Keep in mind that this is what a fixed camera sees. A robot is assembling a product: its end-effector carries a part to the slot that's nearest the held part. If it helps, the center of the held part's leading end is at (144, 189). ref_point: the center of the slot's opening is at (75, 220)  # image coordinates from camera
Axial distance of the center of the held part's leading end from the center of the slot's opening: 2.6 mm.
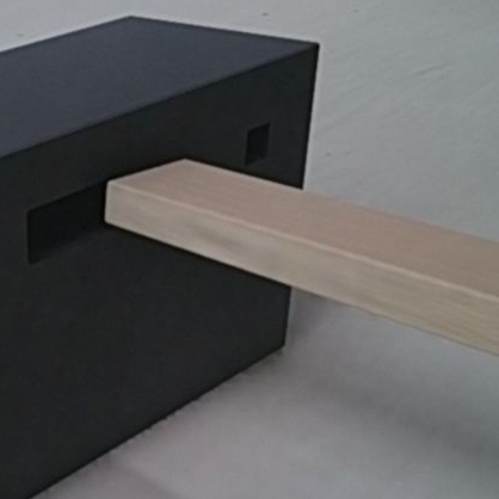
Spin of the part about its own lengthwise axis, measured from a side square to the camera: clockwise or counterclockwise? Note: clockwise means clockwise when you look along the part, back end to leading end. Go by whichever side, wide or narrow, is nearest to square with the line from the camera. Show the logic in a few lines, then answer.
Across its leading end, its midline runs from (143, 210) to (146, 168)
Square to the camera, that would run from (137, 210) to (151, 168)
So it's rolled about 22° counterclockwise
Final answer: counterclockwise
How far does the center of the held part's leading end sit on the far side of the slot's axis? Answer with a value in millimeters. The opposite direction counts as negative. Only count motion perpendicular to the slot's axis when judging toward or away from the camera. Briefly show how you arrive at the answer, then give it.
Leading end at (144, 189), slot at (75, 220)
Gap along the axis ≈ 2.6 mm
Pushed straight in, it lands at (131, 185)
Its miss has a component of 41.6 px away from the camera
Scale that way ≈ 4.33 px/mm
Offset = 41.6 / 4.33 = 9.6 mm
Final answer: 9.6
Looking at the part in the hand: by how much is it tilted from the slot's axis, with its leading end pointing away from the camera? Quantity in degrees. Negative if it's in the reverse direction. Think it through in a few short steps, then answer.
Leading end at (144, 189)
30 mm back along its center line: (328, 244)
If it were straight, that would be at (329, 244)
The difference has a component of 0.7 px towards the camera
At about 3.78 px/mm, that's 0.7 / 3.78 = 0.2 mm
Its back end leans asin(0.2 / 30) = 0° that way
Final answer: 0
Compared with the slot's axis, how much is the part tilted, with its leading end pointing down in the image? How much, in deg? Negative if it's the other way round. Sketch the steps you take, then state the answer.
Leading end at (144, 189)
30 mm back along its center line: (328, 244)
If it were straight, that would be at (329, 244)
The difference has a component of 0.0 px up in the image
At about 8.18 px/mm, that's 0.0 / 8.18 = 0.0 mm
Its back end leans asin(0.0 / 30) = 0° that way
Final answer: 0
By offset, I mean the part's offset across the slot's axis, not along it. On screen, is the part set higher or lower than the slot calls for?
higher
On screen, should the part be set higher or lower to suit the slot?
lower
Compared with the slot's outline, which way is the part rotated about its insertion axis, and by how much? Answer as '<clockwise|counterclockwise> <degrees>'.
clockwise 4
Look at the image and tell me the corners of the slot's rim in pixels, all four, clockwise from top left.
(26, 211), (121, 173), (120, 228), (28, 268)
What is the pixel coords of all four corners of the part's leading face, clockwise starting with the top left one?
(106, 180), (184, 157), (180, 198), (103, 223)
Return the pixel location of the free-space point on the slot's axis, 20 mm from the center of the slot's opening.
(187, 259)
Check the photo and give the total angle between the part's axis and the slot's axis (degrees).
0
